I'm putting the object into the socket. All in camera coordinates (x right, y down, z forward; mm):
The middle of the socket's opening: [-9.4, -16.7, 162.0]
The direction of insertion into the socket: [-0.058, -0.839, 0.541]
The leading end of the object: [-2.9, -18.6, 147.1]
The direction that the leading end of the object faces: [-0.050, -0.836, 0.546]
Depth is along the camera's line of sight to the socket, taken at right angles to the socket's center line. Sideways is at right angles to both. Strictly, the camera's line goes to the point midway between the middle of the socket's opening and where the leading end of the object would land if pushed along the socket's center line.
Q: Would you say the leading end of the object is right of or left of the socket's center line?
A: right
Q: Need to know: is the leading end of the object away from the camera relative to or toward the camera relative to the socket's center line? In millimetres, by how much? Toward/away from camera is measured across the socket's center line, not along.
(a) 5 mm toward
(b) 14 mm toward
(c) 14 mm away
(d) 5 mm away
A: b
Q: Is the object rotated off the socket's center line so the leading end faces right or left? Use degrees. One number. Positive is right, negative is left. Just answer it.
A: +0.4
